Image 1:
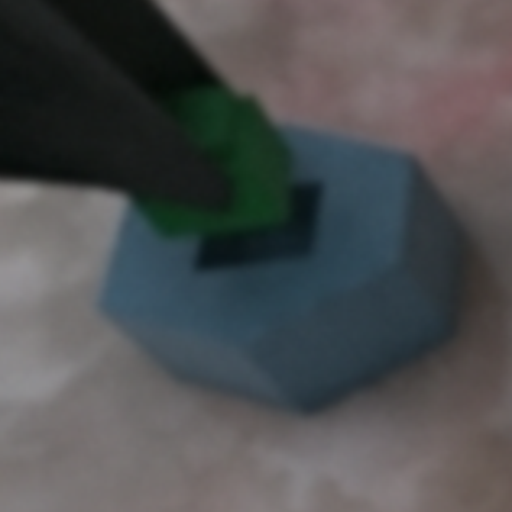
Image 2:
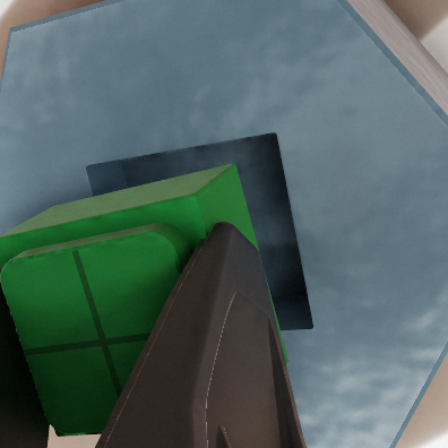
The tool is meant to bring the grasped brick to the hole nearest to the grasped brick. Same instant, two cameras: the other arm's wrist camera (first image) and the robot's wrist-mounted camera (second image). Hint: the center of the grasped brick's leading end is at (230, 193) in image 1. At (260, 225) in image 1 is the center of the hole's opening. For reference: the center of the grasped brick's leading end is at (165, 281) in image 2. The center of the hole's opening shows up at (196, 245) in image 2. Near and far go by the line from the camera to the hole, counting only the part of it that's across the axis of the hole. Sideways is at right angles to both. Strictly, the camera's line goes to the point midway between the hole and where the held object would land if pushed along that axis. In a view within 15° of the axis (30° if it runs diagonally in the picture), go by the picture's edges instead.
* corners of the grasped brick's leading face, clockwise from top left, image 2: (51, 206), (235, 162), (289, 363), (107, 381)
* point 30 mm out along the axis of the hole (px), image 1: (186, 139)
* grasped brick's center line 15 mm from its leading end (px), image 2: (130, 316)
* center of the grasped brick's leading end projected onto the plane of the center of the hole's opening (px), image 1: (253, 220)
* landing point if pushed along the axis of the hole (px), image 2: (184, 259)
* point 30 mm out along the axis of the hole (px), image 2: (131, 322)
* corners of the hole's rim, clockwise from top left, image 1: (210, 195), (324, 179), (311, 256), (191, 273)
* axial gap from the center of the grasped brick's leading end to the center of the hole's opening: 9.7 mm
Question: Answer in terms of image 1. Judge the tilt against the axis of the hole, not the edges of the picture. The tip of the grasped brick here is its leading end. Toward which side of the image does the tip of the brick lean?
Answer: Left
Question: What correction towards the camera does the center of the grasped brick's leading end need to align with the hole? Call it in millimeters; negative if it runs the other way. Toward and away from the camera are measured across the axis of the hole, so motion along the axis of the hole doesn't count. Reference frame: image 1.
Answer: +3.5
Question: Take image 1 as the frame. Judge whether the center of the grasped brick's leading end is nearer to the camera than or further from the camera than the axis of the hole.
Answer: further
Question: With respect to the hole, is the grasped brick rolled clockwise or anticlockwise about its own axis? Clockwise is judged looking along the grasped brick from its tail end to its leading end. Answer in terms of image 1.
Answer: anticlockwise
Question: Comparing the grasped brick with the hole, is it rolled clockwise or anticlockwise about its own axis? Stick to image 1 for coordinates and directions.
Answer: anticlockwise
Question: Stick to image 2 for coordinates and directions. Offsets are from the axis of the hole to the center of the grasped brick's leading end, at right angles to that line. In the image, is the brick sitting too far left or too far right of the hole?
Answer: Left
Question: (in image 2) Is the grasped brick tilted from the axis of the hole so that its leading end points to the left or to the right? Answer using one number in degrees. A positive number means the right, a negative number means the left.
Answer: +1
